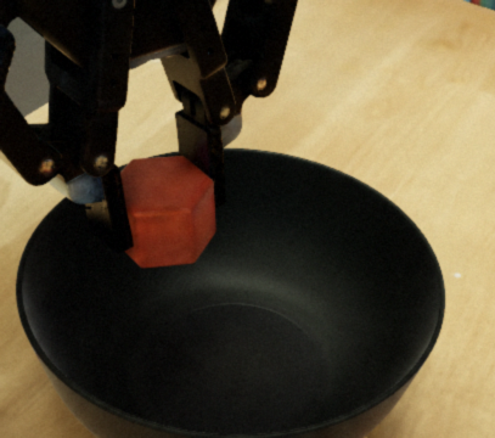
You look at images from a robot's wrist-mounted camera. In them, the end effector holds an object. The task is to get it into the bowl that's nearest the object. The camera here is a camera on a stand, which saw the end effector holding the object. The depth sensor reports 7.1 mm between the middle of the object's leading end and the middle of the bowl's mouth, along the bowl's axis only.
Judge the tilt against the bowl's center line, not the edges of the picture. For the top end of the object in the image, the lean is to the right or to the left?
left
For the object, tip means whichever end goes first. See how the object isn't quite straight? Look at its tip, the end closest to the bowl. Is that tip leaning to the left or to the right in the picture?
Right
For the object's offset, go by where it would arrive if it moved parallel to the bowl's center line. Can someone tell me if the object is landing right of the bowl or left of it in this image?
It's landing left of it.
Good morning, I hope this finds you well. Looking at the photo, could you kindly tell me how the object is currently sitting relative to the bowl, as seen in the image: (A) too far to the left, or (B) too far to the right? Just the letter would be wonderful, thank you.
A
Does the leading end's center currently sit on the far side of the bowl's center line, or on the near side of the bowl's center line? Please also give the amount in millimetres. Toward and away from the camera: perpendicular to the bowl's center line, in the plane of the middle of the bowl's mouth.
7.6 mm to the far side
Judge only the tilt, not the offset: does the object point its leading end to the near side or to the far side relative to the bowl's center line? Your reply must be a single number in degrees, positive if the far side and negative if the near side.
1.6
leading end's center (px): (165, 237)
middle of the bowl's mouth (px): (242, 265)
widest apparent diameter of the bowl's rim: 419 px
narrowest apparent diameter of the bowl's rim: 283 px
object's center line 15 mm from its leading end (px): (163, 209)
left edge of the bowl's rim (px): (24, 260)
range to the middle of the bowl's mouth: 34.8 cm
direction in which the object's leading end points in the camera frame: [-0.11, 0.76, 0.65]
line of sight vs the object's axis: 48.1°
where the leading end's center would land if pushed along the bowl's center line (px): (165, 251)
